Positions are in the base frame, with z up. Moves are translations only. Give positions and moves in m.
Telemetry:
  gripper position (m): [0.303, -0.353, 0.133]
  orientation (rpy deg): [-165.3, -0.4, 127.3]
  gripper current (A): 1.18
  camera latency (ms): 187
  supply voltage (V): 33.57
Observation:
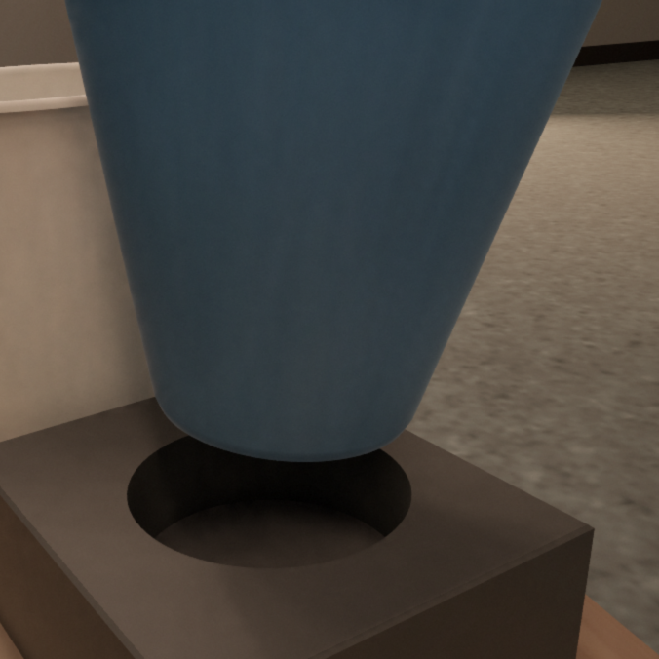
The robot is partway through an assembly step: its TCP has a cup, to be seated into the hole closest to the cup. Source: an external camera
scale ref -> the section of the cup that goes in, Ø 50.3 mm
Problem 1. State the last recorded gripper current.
1.18 A
